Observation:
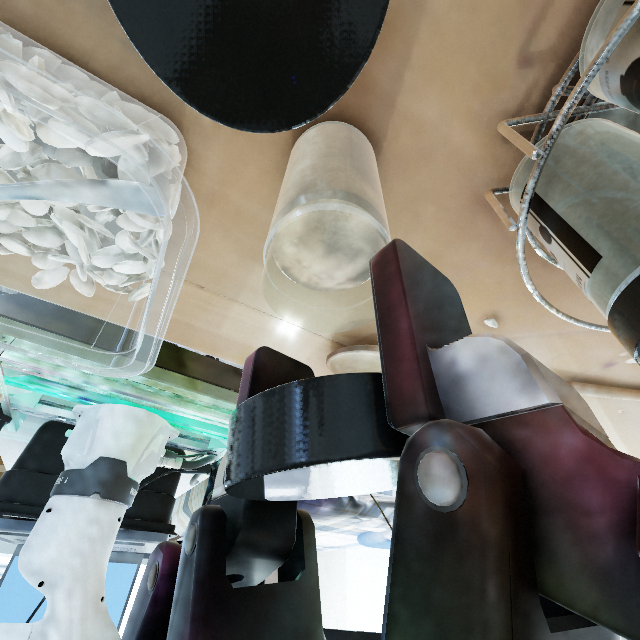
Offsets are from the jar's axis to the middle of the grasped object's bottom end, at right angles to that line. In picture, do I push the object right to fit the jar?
No

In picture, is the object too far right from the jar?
Yes

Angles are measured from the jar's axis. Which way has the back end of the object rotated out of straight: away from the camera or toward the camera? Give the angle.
Away from the camera, 7°

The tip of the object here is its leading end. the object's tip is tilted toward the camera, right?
yes

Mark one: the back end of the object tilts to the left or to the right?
right
